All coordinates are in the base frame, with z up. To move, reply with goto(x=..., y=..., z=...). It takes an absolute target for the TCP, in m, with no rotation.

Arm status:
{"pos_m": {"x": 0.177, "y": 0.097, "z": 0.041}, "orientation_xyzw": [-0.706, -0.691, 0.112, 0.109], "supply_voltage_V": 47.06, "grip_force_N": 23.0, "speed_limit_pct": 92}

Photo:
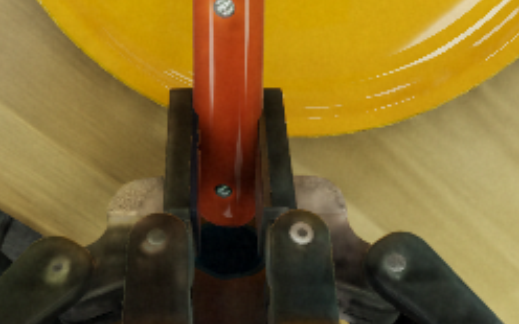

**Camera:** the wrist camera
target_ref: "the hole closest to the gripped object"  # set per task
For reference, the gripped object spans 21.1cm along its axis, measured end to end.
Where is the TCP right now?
{"x": 0.177, "y": 0.097, "z": 0.041}
